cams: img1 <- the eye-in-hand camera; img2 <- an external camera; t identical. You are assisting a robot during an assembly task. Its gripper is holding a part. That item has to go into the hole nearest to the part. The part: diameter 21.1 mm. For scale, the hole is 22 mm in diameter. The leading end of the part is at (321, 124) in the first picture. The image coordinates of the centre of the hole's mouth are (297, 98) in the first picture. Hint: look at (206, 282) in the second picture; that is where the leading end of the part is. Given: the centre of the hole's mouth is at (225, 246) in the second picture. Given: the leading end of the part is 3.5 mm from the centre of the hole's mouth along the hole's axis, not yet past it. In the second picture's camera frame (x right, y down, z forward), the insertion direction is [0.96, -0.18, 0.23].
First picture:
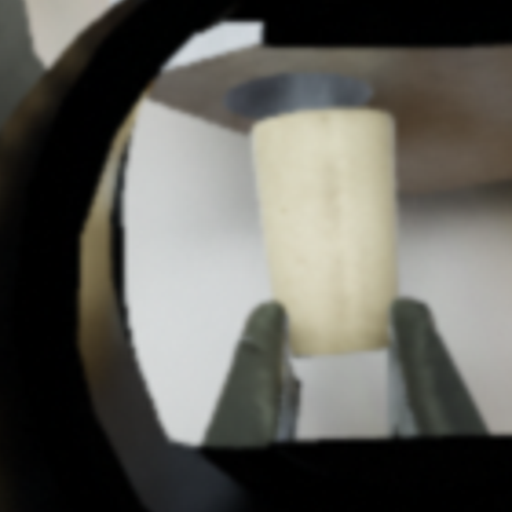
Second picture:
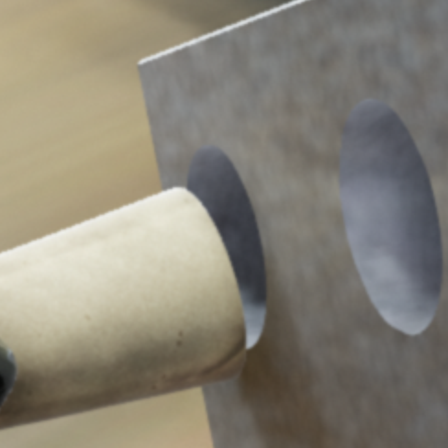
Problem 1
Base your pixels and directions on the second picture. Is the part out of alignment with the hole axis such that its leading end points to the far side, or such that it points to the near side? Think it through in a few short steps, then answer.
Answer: If it were straight, the part would be seen about 71° from end-on
It's seen about 73° from end-on
Its back end leans 73 - 71 = 2° to the far side, so its leading end points to the near side
Final answer: Near side

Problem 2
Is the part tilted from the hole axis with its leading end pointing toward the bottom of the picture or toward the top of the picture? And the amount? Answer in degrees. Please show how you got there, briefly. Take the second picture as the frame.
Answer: Leading end at (206, 282)
20 mm back along its center line: (29, 335)
If it were straight, that would be at (26, 318)
The difference has a component of 16.7 px toward the bottom of the picture
At about 9.63 px/mm, that's 16.7 / 9.63 = 1.7 mm
Its back end leans asin(1.7 / 20) = 5° that way, so its leading end points toward the top of the picture
Final answer: Up, 5°

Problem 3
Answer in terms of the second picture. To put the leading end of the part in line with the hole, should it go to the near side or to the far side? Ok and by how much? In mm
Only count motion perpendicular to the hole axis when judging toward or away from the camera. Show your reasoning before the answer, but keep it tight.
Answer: The second picture: leading end at (206, 282), hole at (225, 246)
The first picture: leading end at (321, 124), hole at (297, 98)
Let g be the gap along the axis, d the offset away from the second picture's camera, and s the offset downward in the second picture
s ≈ 3.3 mm
In the second picture it looks 2.7 mm out along the axis: 0.94 g + 0.34 d = 2.7
In the first picture it looks 3.4 mm across the axis (right is positive): -0.85 d + 0.53 s = 3.4
Solving: g = 3.6 mm, d = -1.9 mm
Final answer: Far side, 1.9 mm
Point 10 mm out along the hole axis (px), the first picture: (300, 166)
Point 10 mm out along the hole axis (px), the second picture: (136, 264)
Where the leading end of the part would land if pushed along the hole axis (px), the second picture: (237, 276)
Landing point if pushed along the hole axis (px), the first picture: (320, 100)

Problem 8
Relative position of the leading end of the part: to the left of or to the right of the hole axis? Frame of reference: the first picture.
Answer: Right

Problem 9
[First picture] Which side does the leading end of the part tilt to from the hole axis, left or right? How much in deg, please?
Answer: Left, 1°

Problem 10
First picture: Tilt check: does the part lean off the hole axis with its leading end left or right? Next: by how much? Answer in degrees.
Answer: Left, 1°
